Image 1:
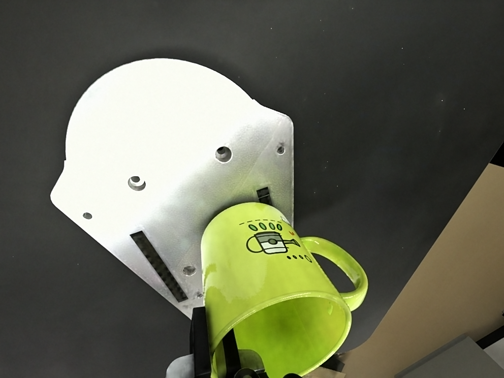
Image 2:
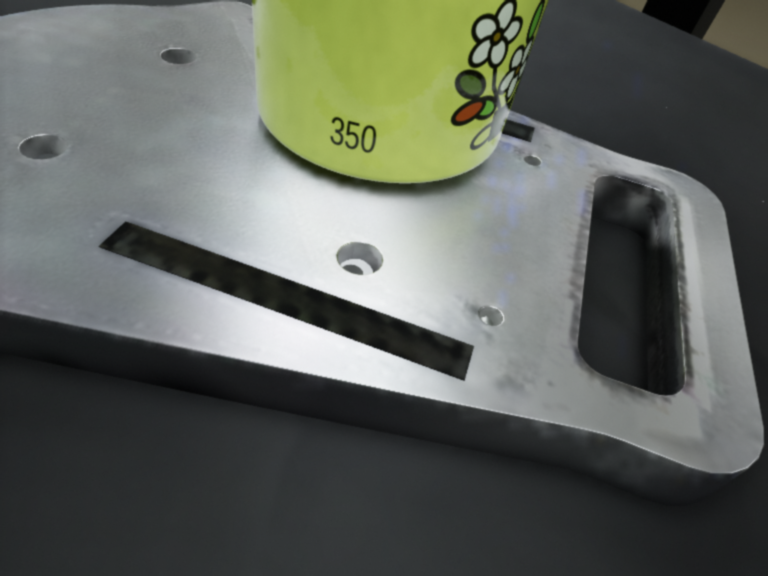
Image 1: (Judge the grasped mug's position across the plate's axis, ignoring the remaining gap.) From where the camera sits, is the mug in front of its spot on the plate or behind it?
behind

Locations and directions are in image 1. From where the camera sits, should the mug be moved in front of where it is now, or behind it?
in front

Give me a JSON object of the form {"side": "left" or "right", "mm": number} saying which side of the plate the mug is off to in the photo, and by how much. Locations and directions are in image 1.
{"side": "right", "mm": 30}
